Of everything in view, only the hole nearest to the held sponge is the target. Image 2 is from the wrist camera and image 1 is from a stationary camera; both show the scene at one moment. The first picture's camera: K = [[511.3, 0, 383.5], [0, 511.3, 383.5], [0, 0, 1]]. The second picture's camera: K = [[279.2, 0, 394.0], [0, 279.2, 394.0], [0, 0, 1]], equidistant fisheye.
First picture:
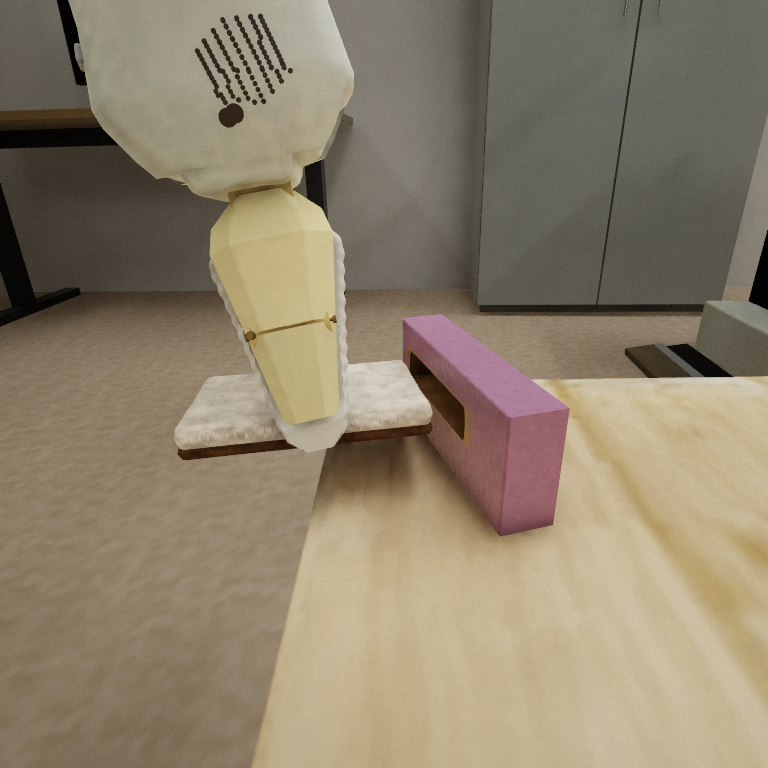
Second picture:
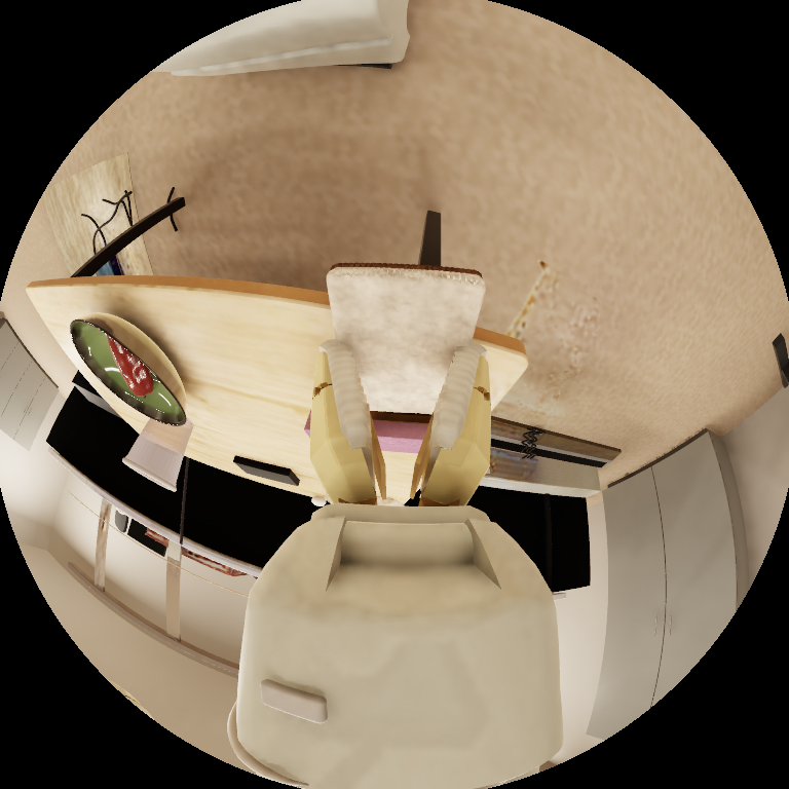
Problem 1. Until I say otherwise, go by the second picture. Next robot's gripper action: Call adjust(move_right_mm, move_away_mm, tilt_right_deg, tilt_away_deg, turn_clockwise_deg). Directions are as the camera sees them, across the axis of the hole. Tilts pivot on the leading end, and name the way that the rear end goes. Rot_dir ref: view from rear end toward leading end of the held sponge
adjust(0.1, 0.1, -7, 1, 6)
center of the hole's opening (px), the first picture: [433, 390]
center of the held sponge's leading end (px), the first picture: [418, 392]
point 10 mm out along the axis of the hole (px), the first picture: [414, 392]
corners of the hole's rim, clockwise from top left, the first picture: [409, 349], [465, 407], [463, 442], [409, 377]
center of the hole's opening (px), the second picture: [400, 412]
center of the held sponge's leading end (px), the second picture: [399, 406]
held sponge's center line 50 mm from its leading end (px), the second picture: [402, 356]
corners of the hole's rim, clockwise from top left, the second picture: [355, 400], [451, 405], [450, 424], [350, 418]
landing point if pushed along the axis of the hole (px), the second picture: [400, 412]
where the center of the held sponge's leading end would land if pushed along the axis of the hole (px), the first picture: [433, 390]
